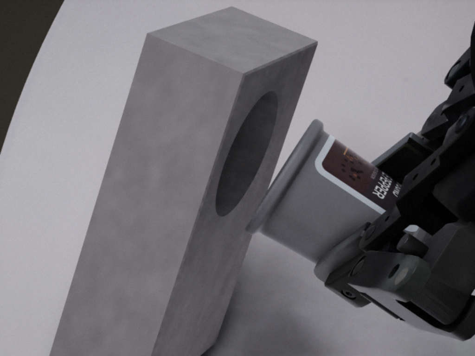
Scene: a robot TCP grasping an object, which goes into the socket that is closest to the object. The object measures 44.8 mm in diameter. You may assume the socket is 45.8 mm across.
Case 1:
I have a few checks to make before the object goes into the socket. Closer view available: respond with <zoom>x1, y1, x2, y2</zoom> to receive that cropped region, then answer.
<zoom>160, 30, 410, 280</zoom>
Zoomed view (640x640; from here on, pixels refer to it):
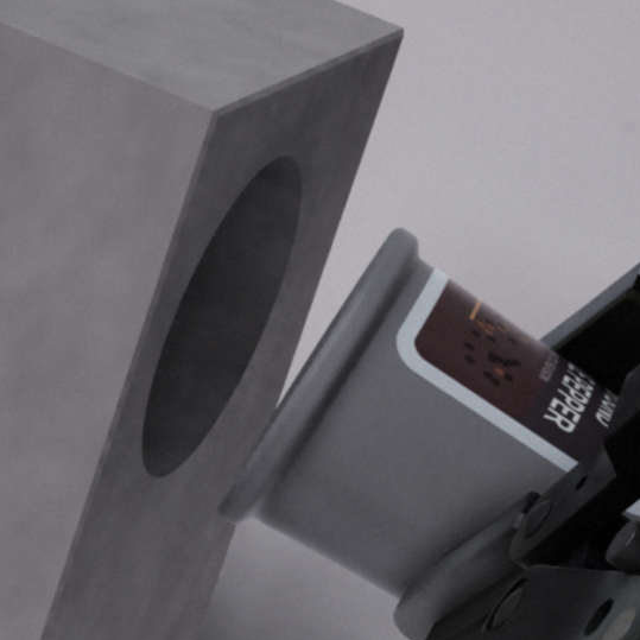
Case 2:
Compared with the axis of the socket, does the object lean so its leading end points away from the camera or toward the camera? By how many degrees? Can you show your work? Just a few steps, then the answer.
If it were straight, the object would be seen about 77° from end-on
It's seen about 91° from end-on
Its tail end leans 91 - 77 = 14° away from the camera, so its leading end points toward the camera
=> 14° toward
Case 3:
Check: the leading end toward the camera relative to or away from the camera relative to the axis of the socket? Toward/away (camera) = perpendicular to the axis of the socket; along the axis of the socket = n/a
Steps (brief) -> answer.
Leading end at [303, 366], socket at [223, 317]
Gap along the axis ≈ 11.9 mm
Pushed straight in, it lands at [222, 331]
Its miss has a component of 4.8 px away from the camera
Scale that way ≈ 1.91 px/mm
Offset = 4.8 / 1.91 = 2.5 mm
=> away
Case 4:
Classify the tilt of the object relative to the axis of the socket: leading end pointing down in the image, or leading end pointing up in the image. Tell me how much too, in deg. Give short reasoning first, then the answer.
Leading end at [303, 366]
30 mm back along its center line: [494, 491]
If it were straight, that would be at [510, 455]
The difference has a component of 39.4 px down in the image
At about 7.67 px/mm, that's 39.4 / 7.67 = 5.1 mm
Its tail end leans asin(5.1 / 30) = 10° that way, so its leading end points up in the image
=> 10° up
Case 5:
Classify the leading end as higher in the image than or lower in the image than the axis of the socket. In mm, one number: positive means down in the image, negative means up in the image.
1.7
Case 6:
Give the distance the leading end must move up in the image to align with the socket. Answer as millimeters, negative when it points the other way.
1.7
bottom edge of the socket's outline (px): [154, 477]
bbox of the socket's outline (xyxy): [142, 156, 301, 477]
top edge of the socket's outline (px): [292, 157]
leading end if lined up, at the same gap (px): [304, 352]
